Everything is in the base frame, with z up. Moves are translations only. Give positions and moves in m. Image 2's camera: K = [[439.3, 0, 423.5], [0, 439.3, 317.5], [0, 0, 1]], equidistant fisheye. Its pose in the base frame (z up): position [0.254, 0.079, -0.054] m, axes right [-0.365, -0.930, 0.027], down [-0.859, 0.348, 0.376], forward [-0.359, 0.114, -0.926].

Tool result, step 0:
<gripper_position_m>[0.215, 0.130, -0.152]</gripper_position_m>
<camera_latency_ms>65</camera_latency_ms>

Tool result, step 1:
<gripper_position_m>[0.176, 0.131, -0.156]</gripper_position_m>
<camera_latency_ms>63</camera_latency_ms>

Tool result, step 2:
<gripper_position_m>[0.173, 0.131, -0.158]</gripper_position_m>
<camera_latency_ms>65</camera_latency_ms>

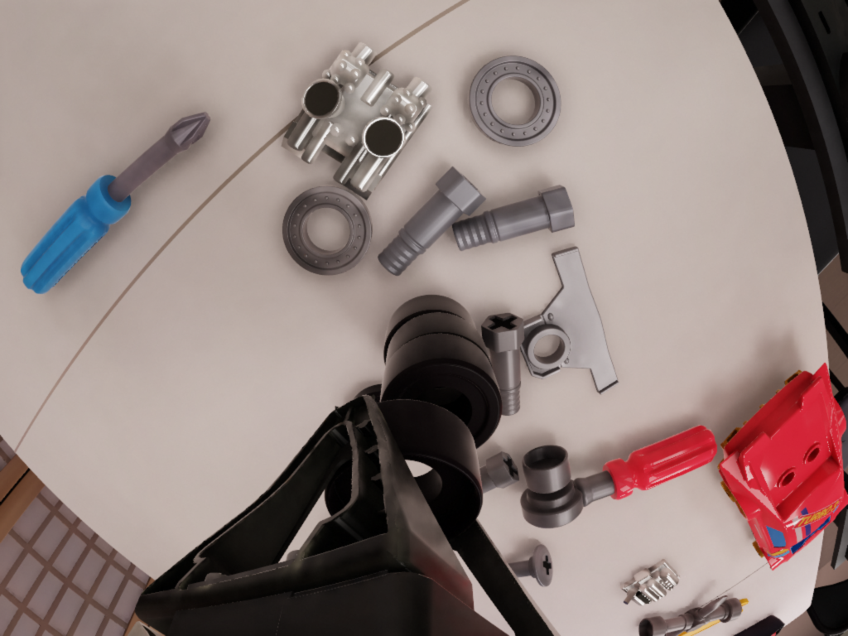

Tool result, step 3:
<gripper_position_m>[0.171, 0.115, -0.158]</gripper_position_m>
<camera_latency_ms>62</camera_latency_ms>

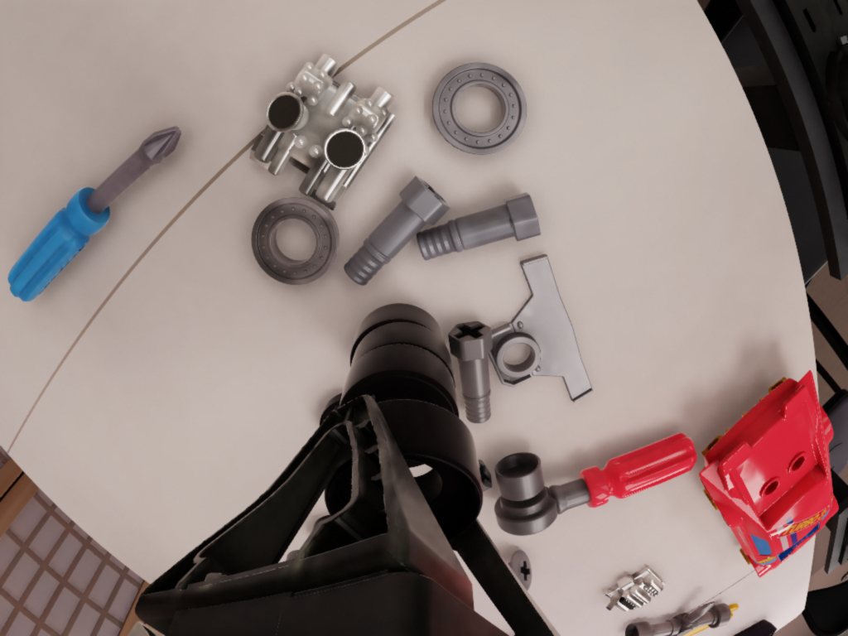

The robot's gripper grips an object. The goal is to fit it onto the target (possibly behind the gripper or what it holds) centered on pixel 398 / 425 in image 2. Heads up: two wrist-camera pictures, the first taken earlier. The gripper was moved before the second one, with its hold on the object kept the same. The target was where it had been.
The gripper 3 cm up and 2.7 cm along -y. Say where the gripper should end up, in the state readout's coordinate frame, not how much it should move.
[0.171, 0.088, -0.128]

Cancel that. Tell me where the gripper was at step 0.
[0.215, 0.130, -0.152]
